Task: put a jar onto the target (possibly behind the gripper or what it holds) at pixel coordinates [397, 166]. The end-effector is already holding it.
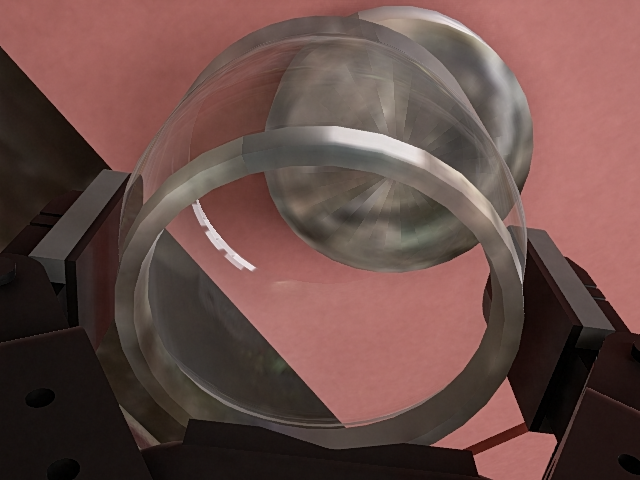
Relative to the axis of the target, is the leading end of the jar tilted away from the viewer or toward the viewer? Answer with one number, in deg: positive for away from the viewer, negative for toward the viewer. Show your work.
If it were straight, the jar would be seen about 23° from end-on
It's seen about 24° from end-on
Its rear end leans 24 - 23 = 1° away from the viewer, so its leading end points toward the viewer
So: -1
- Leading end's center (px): (325, 172)
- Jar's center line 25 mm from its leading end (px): (323, 220)
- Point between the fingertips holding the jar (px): (321, 237)
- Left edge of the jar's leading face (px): (186, 183)
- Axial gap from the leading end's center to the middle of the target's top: 2.2 mm
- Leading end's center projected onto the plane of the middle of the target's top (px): (325, 168)
